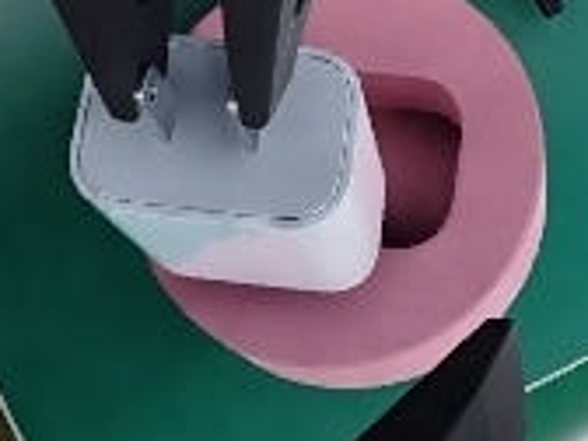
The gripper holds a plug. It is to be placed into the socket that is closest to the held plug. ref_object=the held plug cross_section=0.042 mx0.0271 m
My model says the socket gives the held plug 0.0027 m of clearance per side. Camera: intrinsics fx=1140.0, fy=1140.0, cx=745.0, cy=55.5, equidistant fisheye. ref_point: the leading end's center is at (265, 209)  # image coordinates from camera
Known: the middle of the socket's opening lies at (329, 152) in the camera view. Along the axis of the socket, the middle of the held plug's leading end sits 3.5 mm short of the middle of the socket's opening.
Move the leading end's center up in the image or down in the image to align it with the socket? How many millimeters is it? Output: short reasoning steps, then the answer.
Leading end at (265, 209), socket at (329, 152)
Gap along the axis ≈ 3.5 mm
Pushed straight in, it lands at (270, 215)
Its miss has a component of 67.1 px down in the image
Scale that way ≈ 5.39 px/mm
Offset = 67.1 / 5.39 = 12.4 mm
Final answer: 12.4 mm up

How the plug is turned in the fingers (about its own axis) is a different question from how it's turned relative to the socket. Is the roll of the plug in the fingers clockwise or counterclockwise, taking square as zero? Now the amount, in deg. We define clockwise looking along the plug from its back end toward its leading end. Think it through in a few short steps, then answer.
Across its leading end, its midline runs from (153, 196) to (382, 221)
Square in the fingers, that would run from (154, 191) to (382, 226)
So it's rolled about 3° counterclockwise
Final answer: 3 deg counterclockwise

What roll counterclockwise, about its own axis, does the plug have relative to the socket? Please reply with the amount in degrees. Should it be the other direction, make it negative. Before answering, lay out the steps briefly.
Across its leading end, its midline runs from (153, 196) to (382, 221)
Matched to the socket, that would run from (153, 193) to (382, 224)
So it's rolled about 2° counterclockwise
Final answer: 2

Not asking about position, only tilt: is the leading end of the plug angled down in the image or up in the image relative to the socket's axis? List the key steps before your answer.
Leading end at (265, 209)
50 mm back along its center line: (200, 107)
If it were straight, that would be at (177, 96)
The difference has a component of 9.5 px down in the image
At about 7.07 px/mm, that's 9.5 / 7.07 = 1.3 mm
Its back end leans asin(1.3 / 50) = 1° that way, so its leading end points up in the image
Final answer: Up

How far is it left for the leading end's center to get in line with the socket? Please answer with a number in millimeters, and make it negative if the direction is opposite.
-9.3

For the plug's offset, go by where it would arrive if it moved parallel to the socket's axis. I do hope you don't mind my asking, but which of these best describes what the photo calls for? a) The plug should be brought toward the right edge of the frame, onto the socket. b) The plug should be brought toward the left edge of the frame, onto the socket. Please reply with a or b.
a

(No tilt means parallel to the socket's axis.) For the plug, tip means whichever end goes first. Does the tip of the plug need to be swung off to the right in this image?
Yes.

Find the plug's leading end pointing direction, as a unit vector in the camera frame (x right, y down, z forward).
[-0.21, 0.39, 0.89]
